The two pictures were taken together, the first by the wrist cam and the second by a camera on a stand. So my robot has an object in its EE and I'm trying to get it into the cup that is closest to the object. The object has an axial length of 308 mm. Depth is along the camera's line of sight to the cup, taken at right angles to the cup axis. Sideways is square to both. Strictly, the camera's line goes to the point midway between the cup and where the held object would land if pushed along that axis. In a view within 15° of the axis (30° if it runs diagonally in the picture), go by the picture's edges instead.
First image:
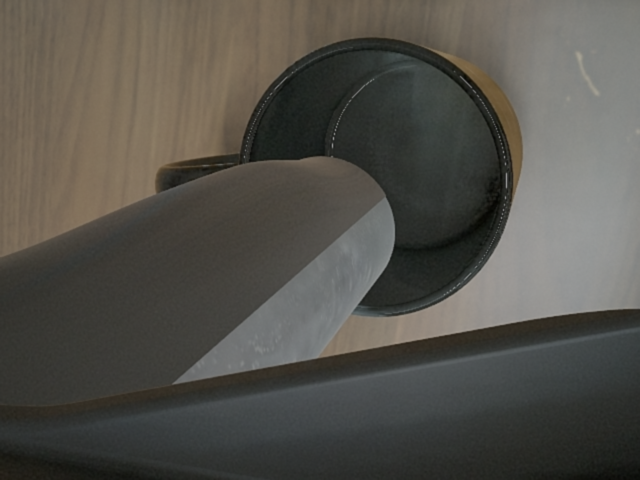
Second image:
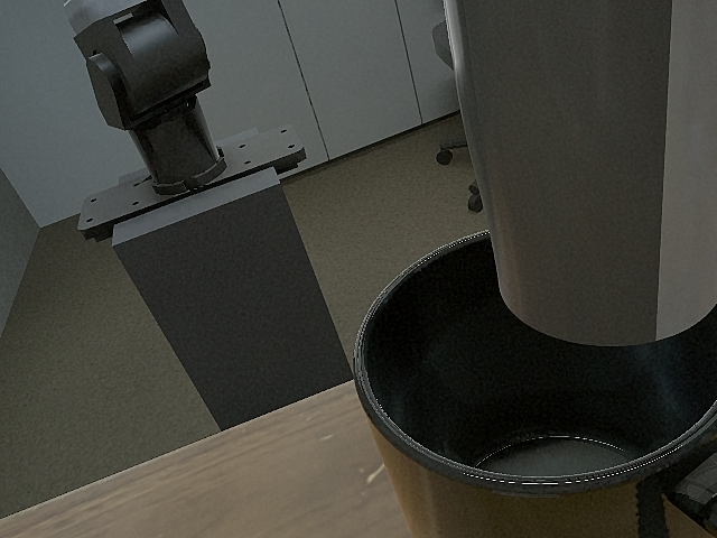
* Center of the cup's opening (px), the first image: (366, 183)
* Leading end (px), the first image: (324, 228)
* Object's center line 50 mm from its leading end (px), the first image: (267, 271)
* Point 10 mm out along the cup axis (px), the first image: (359, 187)
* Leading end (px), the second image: (604, 278)
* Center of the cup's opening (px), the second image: (533, 324)
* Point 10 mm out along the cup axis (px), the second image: (528, 292)
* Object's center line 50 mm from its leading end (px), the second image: (600, 56)
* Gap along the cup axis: 1.32 cm
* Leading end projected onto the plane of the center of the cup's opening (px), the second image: (606, 322)
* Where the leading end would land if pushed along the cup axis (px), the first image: (335, 220)
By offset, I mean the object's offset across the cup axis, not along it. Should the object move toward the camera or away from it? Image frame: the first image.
toward
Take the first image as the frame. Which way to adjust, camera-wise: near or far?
Near.
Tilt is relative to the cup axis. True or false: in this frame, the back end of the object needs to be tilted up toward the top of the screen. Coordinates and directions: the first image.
True
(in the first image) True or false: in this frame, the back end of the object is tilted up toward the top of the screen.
False
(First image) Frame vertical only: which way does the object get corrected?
Toward the top
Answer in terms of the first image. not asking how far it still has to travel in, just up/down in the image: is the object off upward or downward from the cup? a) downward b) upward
a
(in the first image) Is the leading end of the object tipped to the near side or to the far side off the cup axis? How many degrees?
Near side, 1°
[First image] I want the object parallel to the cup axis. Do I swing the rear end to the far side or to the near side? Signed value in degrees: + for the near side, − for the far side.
1
